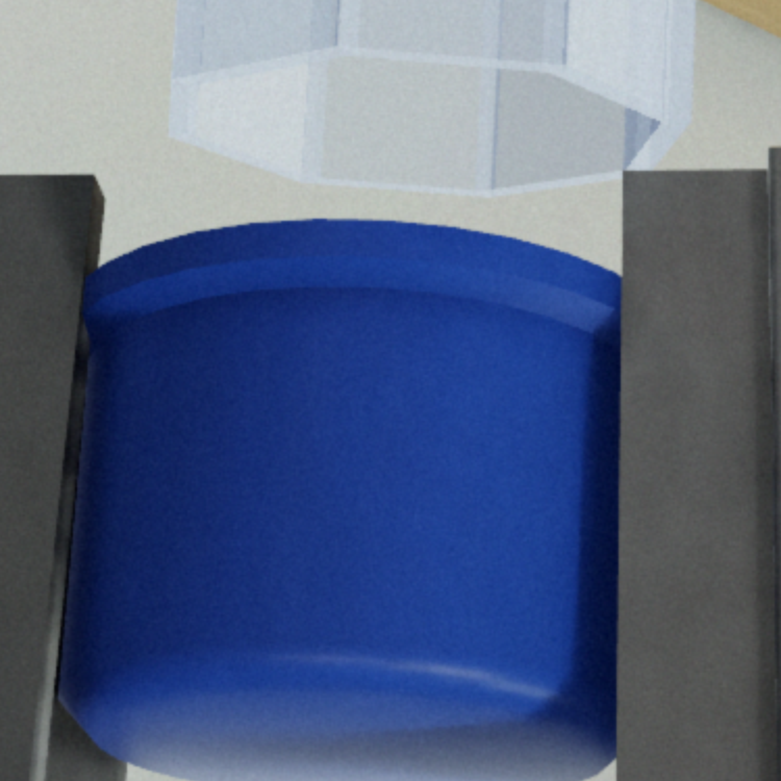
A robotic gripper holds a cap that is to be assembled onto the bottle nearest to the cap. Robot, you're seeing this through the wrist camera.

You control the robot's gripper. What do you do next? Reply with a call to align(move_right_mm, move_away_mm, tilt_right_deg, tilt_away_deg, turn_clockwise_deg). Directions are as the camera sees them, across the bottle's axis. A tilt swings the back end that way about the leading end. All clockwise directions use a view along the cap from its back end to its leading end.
align(1.9, -11.9, -1, 10, 0)
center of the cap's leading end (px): [371, 341]
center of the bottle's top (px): [419, 130]
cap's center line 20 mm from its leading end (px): [353, 695]
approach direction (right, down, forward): [0.06, -0.98, 0.20]
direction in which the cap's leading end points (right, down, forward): [0.04, -0.93, 0.36]
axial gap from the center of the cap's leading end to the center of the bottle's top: 0.9 cm
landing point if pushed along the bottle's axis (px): [380, 186]
